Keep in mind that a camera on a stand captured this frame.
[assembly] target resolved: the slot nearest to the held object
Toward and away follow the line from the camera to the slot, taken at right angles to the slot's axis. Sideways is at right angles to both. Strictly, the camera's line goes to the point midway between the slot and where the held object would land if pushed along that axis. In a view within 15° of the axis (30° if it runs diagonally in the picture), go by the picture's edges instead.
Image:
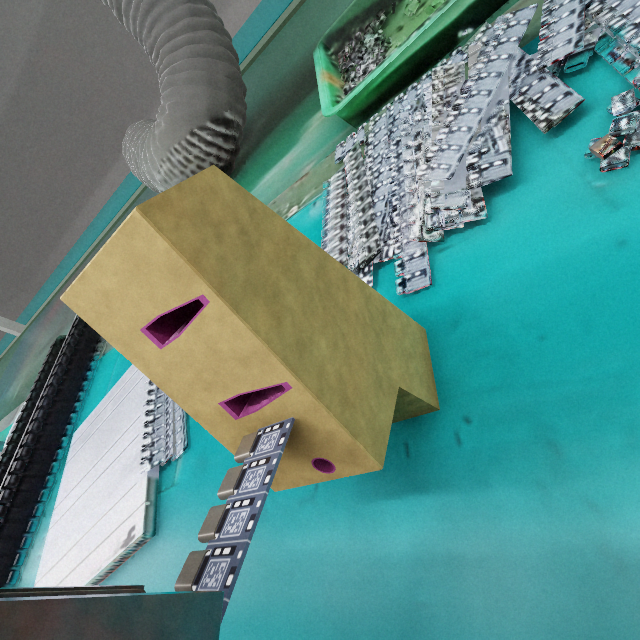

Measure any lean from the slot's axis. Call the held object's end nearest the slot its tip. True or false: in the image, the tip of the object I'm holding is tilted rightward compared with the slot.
False

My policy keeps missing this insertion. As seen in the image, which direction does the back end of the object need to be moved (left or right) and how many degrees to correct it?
Left, 4 degrees

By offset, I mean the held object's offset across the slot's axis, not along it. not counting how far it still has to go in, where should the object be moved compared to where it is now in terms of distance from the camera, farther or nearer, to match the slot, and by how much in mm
nearer, 7.1 mm

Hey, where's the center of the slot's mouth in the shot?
(256, 399)

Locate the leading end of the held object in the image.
(270, 425)

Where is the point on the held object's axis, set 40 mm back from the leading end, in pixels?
(208, 580)

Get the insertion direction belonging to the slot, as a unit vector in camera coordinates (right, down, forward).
[0.29, -0.57, 0.77]

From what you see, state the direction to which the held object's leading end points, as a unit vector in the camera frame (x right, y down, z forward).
[0.24, -0.62, 0.75]

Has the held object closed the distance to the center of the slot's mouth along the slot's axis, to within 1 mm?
yes

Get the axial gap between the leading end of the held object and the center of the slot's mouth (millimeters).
0.6 mm

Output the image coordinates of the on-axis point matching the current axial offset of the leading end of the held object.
(255, 400)

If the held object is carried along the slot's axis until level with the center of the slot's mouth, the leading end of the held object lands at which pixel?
(271, 424)
